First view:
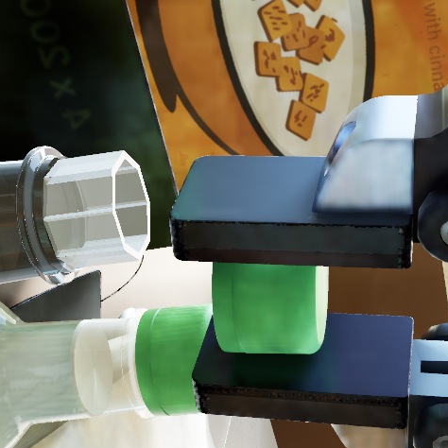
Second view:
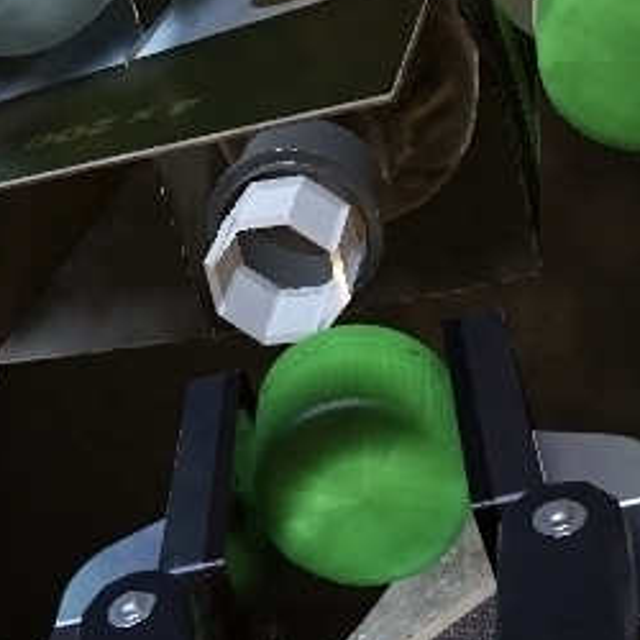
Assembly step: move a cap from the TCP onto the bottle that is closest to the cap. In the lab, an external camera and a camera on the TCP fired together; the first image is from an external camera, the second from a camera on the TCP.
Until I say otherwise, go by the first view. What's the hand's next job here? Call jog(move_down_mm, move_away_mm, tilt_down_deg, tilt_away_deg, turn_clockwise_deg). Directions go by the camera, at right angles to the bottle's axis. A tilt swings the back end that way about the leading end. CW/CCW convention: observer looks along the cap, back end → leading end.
jog(-15.4, 4.3, -7, -3, 0)
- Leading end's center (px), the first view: [226, 279]
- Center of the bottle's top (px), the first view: [132, 205]
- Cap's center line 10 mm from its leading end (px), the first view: [282, 280]
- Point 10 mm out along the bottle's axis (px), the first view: [183, 198]
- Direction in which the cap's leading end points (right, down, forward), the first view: [-0.98, -0.02, 0.20]
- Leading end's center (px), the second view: [359, 415]
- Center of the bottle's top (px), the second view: [276, 280]
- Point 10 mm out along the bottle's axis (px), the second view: [262, 317]
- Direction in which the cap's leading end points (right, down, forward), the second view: [0.08, -0.29, 0.95]
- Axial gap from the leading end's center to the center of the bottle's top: 18 mm
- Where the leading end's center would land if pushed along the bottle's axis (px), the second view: [375, 342]
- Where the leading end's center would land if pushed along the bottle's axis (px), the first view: [134, 289]

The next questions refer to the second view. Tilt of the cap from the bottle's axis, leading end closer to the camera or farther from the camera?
Farther

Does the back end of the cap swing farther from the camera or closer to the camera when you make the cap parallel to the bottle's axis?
Farther

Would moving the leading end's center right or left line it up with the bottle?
Left

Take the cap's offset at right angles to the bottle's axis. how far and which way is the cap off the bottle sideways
15 mm right

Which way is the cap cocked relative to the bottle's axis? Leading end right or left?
Left

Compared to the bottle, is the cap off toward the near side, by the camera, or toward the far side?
Toward the far side, 4 mm.

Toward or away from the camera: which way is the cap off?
Away from the camera
